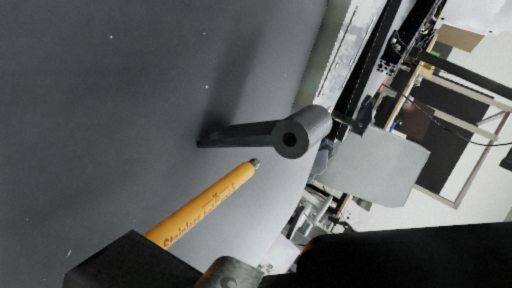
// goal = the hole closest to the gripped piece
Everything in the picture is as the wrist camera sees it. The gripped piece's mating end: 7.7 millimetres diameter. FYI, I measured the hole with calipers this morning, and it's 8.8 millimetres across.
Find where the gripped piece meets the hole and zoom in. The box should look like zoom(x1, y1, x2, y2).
zoom(210, 90, 320, 200)
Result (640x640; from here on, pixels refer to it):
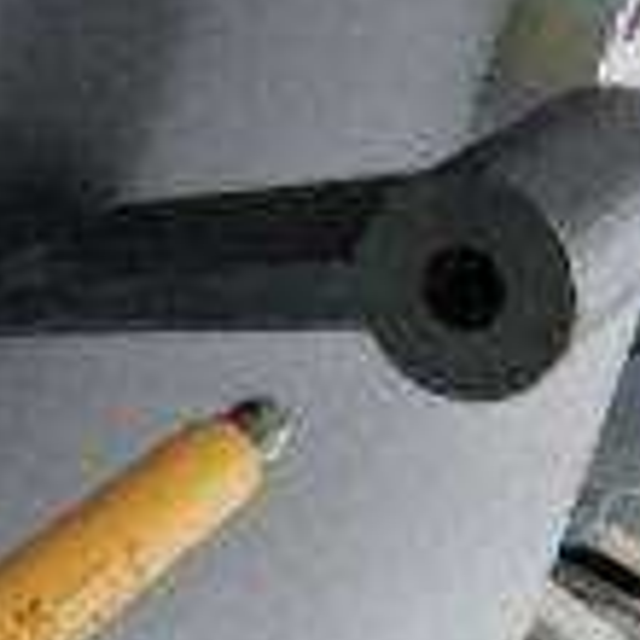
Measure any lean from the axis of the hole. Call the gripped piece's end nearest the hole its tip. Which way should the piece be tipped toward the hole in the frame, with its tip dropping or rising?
rising
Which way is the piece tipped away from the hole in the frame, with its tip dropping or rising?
dropping
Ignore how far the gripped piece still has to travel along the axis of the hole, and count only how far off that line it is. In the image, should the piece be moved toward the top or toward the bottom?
Top
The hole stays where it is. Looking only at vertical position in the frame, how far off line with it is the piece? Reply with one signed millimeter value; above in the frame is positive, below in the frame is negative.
-5 mm
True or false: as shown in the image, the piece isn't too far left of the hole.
False
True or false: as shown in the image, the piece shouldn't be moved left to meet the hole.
True
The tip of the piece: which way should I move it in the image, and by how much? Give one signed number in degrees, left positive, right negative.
-6.3°
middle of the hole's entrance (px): (462, 289)
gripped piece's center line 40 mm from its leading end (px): (62, 582)
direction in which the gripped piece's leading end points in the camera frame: [0.36, -0.24, 0.90]
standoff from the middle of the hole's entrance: 28 mm
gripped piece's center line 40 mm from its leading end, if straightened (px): (9, 602)
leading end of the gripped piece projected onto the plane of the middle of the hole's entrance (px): (398, 329)
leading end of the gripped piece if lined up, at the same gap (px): (337, 378)
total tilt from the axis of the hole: 7.1°
